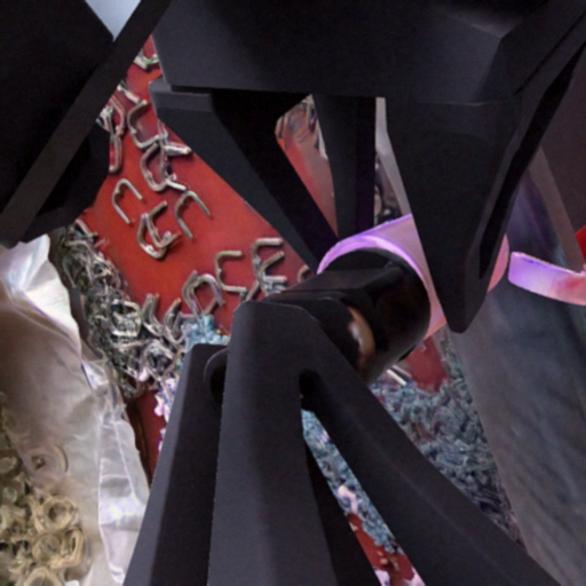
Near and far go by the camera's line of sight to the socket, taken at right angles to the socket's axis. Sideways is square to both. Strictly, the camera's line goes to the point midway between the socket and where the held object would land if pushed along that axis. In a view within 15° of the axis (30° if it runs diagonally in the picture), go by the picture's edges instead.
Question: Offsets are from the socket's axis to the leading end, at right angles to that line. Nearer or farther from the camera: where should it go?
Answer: farther
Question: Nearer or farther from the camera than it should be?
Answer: nearer
